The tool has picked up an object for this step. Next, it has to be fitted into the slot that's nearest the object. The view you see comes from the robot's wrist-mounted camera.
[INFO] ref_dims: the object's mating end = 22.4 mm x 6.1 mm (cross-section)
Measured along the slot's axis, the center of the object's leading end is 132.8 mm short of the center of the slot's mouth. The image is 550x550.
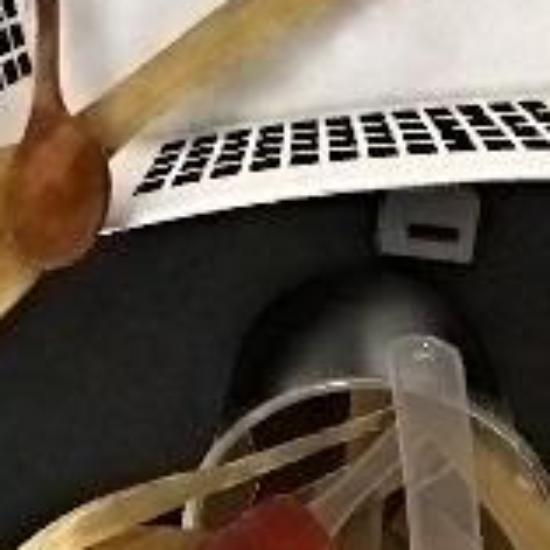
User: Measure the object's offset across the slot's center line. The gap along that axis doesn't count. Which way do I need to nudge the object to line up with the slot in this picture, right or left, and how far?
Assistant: Right, 16 mm
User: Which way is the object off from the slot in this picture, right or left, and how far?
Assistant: Left, 16 mm
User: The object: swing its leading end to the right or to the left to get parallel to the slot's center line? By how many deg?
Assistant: left, 2 deg
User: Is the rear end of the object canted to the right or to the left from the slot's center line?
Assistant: left
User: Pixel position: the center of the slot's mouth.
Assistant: (433, 233)
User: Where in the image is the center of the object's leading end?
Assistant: (420, 339)
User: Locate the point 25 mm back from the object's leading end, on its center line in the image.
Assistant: (425, 372)
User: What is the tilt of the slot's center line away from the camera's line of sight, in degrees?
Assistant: 16 deg
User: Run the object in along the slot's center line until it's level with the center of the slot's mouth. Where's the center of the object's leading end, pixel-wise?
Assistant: (396, 235)
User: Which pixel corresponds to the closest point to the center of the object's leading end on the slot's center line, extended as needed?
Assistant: (470, 338)
